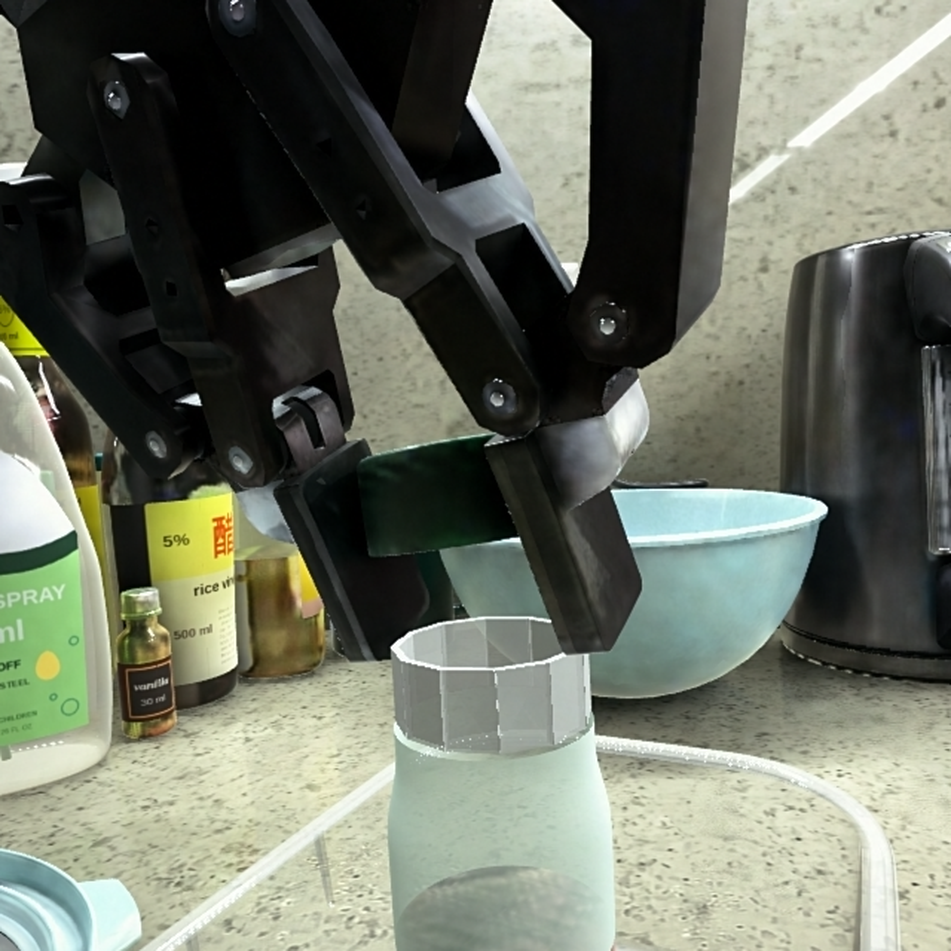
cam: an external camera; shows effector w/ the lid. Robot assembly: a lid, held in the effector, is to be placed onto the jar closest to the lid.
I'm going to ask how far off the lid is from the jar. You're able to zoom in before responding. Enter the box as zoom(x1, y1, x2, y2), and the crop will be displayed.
zoom(330, 400, 700, 770)
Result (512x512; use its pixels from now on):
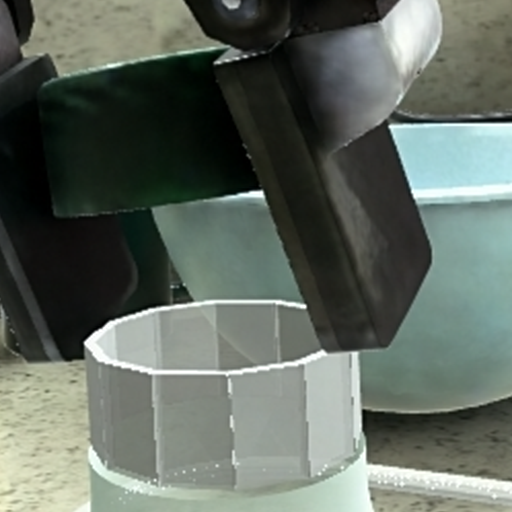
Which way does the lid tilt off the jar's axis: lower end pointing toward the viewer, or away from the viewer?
toward
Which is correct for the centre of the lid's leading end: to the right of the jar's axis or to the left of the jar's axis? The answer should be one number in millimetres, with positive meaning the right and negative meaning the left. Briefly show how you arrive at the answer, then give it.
Lower end at (210,193), jar at (220,333)
Gap along the axis ≈ 18.8 mm
Pushed straight on, it lands at (218,333)
Its miss has a component of 2.3 px to the left
Scale that way ≈ 7.51 px/mm
Offset = 2.3 / 7.51 = 0.3 mm
Final answer: -0.3
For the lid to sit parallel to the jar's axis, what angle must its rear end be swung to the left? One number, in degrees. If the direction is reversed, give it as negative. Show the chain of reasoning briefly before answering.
Lower end at (210,193)
10 mm back along its center line: (198,118)
If it were straight, that would be at (206,118)
The difference has a component of 7.7 px to the left
At about 7.59 px/mm, that's 7.7 / 7.59 = 1.0 mm
Its rear end leans asin(1.0 / 10) = 6° that way, so its lower end points to the right
Final answer: -6
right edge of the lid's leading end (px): (367,168)
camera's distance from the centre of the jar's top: 15.7 cm
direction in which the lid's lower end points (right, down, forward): [0.16, 0.99, -0.03]
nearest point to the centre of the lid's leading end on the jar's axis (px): (212,193)
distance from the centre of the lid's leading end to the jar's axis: 0.3 mm
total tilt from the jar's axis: 8°
